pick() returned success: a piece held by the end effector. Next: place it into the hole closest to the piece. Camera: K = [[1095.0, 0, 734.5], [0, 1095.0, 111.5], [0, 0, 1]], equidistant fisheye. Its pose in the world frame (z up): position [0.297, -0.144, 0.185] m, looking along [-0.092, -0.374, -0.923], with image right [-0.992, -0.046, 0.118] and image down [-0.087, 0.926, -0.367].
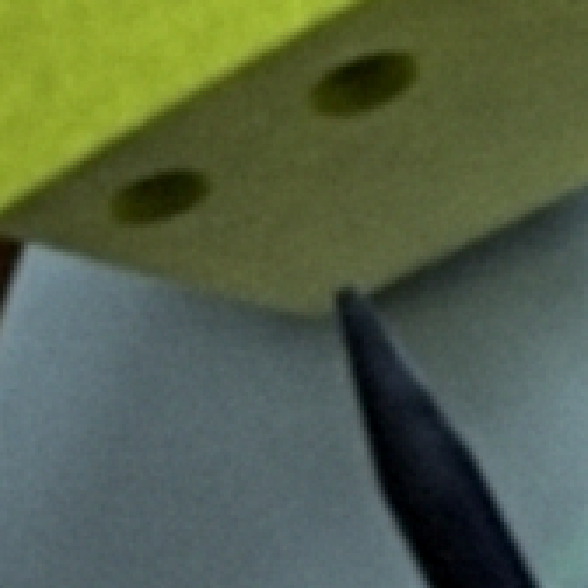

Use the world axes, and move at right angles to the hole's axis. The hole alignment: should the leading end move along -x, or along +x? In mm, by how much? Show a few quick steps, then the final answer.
Move right ≈ 8.9 mm, along [-0.87, -0.48, -0.09]
Move to the far side ≈ 0.8 mm, along [0.08, 0.04, -1.00]
x: 8.9 × -0.87 + 0.8 × 0.08 = -7.7 mm
=> -x, 7.7 mm
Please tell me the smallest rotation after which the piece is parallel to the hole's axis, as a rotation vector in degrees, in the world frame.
[12, 7, 0]
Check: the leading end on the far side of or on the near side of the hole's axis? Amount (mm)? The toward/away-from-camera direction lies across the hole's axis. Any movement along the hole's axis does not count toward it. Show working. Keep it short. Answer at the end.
Leading end at (344, 287), hole at (364, 85)
Gap along the axis ≈ 19.3 mm
Pushed straight in, it lands at (281, 112)
Its miss has a component of 3.3 px to the near side
Scale that way ≈ 4.33 px/mm
Offset = 3.3 / 4.33 = 0.8 mm
=> near side, 0.8 mm
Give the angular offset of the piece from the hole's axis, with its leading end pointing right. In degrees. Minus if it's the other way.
-1
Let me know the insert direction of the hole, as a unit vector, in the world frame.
[0.49, -0.87, 0.00]
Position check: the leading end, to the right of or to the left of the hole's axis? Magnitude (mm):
left, 8.9 mm
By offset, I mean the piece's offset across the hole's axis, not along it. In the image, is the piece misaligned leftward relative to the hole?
Yes
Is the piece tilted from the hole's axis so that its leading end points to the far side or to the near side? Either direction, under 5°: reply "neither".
near side
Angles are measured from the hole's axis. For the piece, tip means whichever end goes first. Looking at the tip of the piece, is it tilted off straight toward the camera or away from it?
Toward
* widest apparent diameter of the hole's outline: 122 px
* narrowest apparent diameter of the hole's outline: 53 px
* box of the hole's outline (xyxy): [306, 51, 421, 117]
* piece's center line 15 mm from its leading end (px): (408, 434)
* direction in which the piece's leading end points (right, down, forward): [-0.40, -0.91, 0.05]
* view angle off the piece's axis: 87°
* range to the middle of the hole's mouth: 11.3 cm
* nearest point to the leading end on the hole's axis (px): (431, 256)
